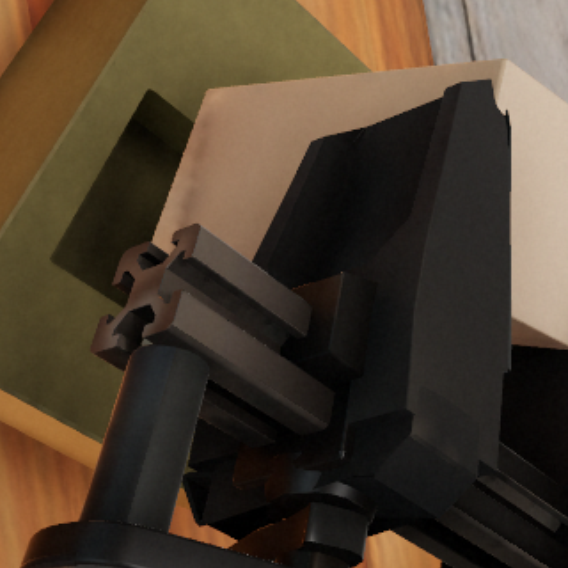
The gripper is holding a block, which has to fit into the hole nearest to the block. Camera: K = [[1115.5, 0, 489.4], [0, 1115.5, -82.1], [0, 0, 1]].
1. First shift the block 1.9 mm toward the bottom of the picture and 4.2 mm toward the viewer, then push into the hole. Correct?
Not yet. Turn the block 9 degrees clockwise, as seen from its tail end. Then make that move, and push it straight in.
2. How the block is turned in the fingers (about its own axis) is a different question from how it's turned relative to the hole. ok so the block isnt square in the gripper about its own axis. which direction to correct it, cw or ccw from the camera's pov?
cw
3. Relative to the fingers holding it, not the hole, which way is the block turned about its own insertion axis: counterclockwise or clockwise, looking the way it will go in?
Counterclockwise
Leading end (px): [243, 209]
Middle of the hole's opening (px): [170, 219]
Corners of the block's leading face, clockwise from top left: [206, 88], [334, 160], [281, 327], [136, 267]
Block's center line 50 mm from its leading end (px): [472, 209]
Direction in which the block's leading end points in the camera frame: [-0.76, 0.16, 0.63]
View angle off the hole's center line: 34 degrees
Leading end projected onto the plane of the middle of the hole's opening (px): [193, 208]
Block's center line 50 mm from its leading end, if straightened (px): [472, 212]
